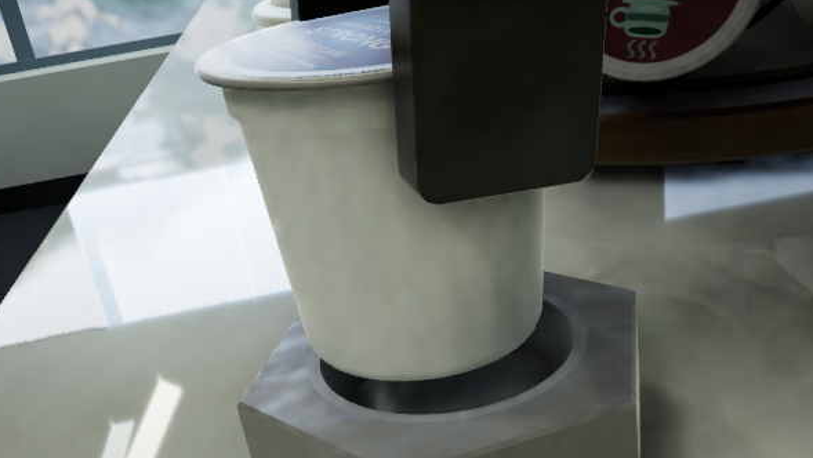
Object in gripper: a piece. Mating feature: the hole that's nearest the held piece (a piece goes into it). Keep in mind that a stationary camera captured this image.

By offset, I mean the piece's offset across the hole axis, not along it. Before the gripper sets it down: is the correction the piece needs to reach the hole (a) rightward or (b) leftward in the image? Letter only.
a

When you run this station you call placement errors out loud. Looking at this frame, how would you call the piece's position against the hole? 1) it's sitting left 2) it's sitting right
1

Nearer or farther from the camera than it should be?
farther
